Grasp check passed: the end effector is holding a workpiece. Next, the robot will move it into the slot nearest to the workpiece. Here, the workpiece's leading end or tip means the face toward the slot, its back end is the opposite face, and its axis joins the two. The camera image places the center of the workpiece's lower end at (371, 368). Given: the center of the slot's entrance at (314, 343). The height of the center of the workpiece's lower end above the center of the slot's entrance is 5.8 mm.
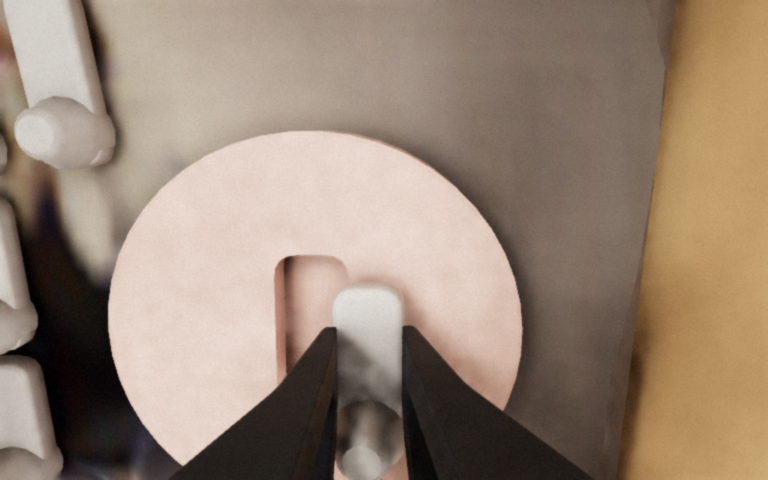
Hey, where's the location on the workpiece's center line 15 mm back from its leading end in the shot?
(363, 398)
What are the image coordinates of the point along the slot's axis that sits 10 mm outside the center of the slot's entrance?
(308, 361)
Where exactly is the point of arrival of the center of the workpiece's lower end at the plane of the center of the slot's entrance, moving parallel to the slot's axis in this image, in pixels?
(372, 357)
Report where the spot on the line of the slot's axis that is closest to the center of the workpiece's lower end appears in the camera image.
(310, 353)
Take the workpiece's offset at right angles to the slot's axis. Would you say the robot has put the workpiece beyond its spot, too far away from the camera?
Yes
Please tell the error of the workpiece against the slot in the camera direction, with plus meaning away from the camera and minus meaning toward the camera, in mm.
+0.6 mm
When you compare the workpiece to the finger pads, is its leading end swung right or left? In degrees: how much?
right, 9°
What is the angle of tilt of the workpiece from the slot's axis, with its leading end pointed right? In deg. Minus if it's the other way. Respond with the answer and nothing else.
6
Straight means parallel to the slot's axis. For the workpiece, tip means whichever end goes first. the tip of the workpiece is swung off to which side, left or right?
right
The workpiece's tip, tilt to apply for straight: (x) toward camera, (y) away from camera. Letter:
x
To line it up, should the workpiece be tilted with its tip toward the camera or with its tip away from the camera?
Tilt it 2° with its tip toward the camera.
